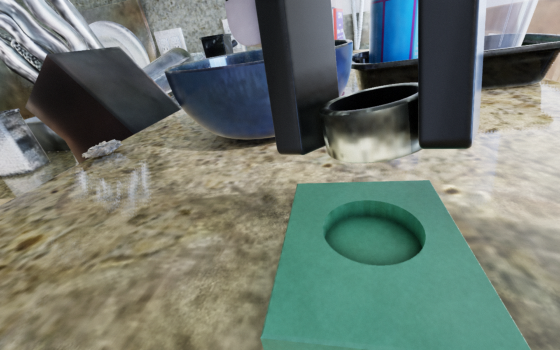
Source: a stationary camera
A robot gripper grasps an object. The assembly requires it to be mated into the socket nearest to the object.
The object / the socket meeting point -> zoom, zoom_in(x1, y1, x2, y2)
zoom_in(230, 20, 560, 350)
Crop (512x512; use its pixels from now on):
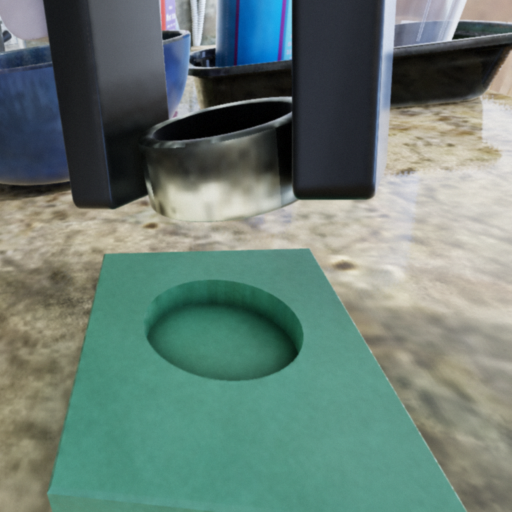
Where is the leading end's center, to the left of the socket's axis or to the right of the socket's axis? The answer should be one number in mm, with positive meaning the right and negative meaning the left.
+0.7
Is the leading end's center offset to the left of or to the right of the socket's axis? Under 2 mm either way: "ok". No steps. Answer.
ok
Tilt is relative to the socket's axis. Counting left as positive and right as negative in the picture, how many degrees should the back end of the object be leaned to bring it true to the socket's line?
-8.2°
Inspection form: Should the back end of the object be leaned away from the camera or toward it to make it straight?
The back end should be leaned 2.3° toward the camera.
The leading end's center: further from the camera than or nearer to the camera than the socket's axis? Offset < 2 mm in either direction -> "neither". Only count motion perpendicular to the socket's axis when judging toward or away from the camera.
nearer
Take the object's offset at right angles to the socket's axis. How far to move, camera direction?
4.9 mm away from the camera.
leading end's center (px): (227, 190)
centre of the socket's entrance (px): (218, 322)
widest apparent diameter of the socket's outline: 161 px
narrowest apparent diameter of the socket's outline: 99 px
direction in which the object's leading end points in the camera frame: [0.26, 0.89, 0.39]
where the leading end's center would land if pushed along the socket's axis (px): (222, 339)
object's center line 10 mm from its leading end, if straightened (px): (230, 125)
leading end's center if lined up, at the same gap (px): (223, 178)
